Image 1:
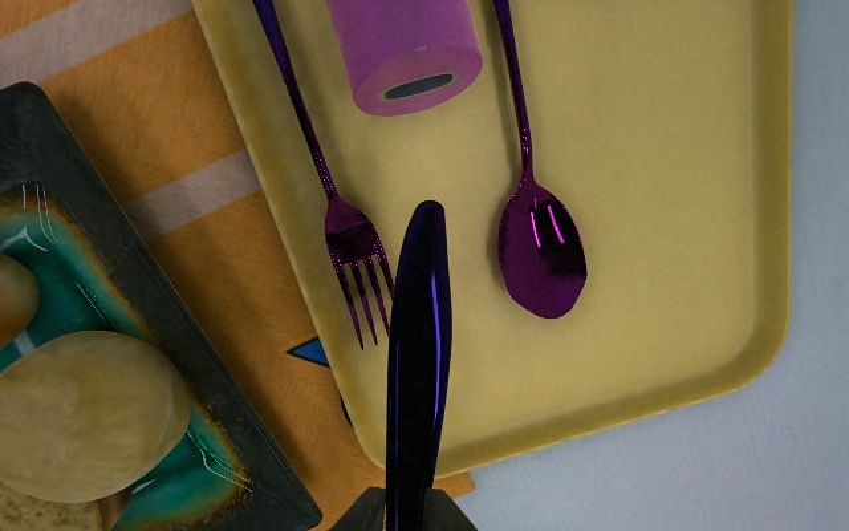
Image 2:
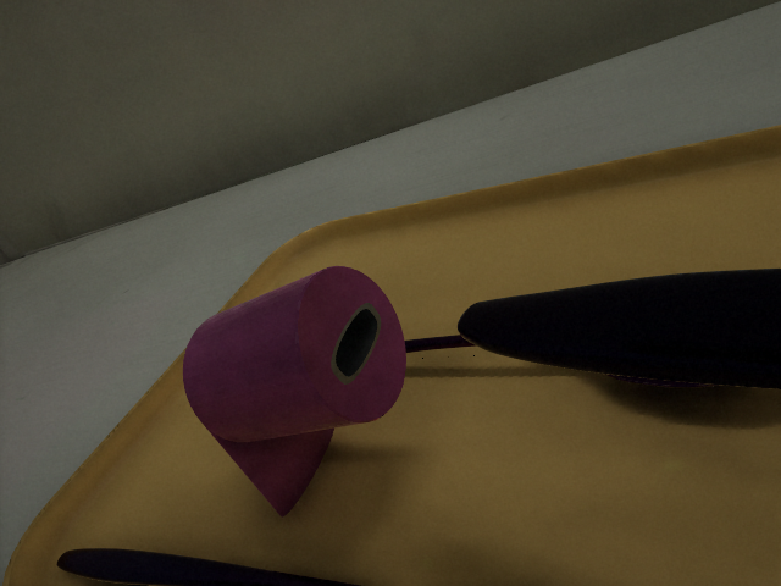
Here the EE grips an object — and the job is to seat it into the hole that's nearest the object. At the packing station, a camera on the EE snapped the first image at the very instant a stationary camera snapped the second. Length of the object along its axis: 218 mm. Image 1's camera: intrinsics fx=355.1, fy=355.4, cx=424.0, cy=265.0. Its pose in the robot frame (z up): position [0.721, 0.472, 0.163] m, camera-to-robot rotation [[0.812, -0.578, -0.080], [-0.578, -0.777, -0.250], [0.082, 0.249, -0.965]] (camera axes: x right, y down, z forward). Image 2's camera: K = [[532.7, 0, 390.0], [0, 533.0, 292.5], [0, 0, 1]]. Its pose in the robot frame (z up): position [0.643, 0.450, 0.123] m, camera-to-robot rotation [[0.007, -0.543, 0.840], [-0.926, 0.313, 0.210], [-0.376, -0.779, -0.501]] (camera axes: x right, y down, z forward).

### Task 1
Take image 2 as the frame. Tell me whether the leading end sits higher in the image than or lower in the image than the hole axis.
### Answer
lower

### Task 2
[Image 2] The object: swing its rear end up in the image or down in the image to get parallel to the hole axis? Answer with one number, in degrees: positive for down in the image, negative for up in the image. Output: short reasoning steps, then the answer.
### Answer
Leading end at [463, 320]
30 mm back along its center line: [612, 322]
If it were straight, that would be at [625, 275]
The difference has a component of 40.5 px down in the image
At about 6.68 px/mm, that's 40.5 / 6.68 = 6.1 mm
Its rear end leans asin(6.1 / 30) = 12° that way, so its leading end points up in the image
So: -12

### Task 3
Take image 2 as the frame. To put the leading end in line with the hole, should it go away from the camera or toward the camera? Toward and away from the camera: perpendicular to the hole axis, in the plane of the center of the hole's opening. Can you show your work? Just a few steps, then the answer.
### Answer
Image 2: leading end at [463, 320], hole at [357, 341]
Image 1: leading end at [431, 199], hole at [418, 86]
Let g be the gap along the axis, d the offset away from image 2's camera, and s the offset downward in image 2
s ≈ 1.7 mm
In image 2 it looks 20.3 mm out along the axis: 0.76 g + 0.65 d - 0.01 s = 20.3
In image 1 it looks -4.9 mm across the axis (right is positive): 0.75 d - 0.66 s = -4.9
Solving: g = 31.0 mm, d = -5.0 mm
So: away

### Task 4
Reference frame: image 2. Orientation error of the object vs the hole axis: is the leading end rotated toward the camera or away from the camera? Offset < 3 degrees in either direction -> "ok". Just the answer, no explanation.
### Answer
away
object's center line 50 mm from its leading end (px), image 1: [417, 375]
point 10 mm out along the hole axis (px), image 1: [428, 122]
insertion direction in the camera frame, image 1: [-0.27, -0.96, -0.05]
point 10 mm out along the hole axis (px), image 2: [390, 331]
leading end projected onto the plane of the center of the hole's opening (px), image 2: [345, 352]
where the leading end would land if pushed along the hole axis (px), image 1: [400, 89]

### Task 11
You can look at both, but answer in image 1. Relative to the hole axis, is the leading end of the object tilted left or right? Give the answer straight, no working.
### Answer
right

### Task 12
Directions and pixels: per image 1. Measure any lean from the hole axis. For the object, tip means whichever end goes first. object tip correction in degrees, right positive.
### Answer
-20
